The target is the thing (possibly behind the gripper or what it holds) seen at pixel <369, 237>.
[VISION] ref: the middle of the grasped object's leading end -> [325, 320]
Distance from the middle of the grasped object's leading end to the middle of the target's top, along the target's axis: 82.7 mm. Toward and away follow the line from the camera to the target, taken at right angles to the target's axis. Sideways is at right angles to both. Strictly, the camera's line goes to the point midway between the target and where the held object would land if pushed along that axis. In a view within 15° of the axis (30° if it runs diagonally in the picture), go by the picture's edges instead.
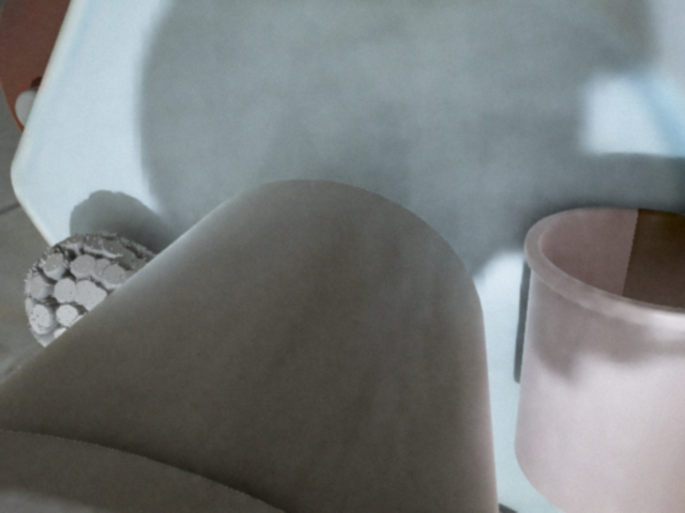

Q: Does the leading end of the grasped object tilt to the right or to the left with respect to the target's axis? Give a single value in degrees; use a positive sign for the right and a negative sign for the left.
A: -4
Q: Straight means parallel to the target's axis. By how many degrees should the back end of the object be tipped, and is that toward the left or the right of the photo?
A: 4°, toward the left.
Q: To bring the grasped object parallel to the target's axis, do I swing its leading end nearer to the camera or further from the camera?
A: further
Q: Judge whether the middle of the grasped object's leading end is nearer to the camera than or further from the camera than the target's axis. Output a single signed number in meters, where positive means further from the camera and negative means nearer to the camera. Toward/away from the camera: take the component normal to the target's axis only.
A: 0.008
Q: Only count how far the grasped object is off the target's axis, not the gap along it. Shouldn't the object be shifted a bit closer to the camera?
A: Yes
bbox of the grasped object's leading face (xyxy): [181, 178, 483, 434]
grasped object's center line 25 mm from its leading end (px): [310, 356]
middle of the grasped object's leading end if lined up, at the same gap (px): [329, 304]
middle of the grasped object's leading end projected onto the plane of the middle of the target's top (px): [366, 251]
